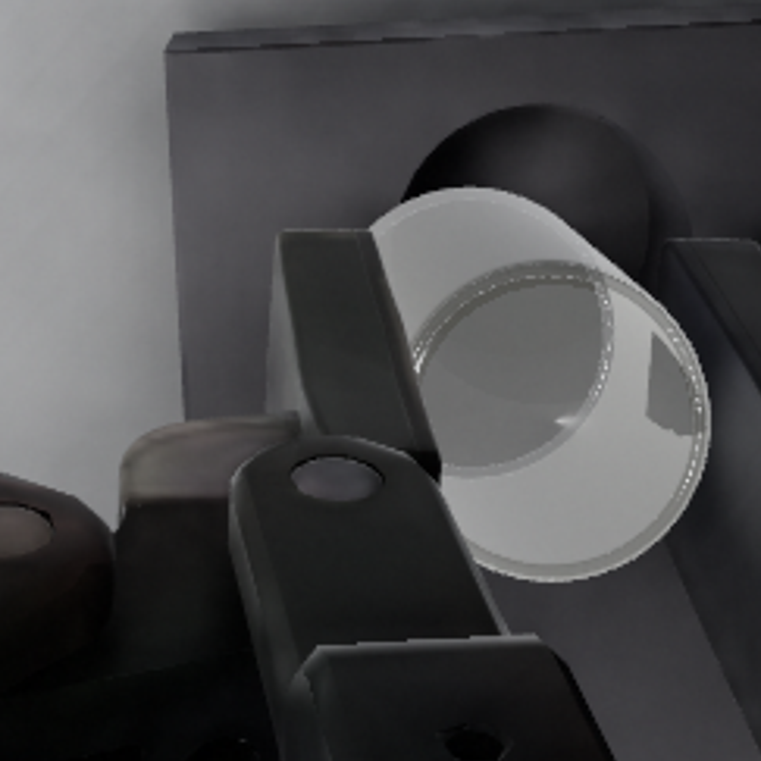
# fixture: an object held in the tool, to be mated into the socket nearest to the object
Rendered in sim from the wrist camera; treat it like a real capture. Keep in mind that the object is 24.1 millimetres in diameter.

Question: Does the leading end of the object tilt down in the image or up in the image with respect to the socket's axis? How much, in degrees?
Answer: 0.3 deg down
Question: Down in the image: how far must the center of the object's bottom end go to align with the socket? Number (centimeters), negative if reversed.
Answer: -0.62
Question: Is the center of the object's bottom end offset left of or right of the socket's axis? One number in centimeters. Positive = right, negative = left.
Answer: -0.63
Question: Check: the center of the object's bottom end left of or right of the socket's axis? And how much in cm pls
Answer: 0.63 cm left
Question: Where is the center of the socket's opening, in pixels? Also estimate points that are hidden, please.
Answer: (542, 254)
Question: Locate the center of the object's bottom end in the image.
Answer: (469, 332)
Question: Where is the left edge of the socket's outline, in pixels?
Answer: (391, 252)
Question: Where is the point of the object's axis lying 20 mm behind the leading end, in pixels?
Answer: (513, 380)
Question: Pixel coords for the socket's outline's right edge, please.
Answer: (694, 255)
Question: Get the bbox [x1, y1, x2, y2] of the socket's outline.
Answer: [392, 104, 693, 404]
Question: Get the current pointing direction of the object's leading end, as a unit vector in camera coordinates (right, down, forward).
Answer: [0.00, 0.02, 1.00]
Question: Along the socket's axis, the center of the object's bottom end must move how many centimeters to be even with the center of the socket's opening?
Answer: Can't tell exactly from nearly end-on: about 0.00 to 1.10 cm. A side view would help.
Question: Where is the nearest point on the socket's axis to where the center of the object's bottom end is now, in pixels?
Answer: (545, 258)
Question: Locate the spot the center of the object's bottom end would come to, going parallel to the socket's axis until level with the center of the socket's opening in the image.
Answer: (467, 327)
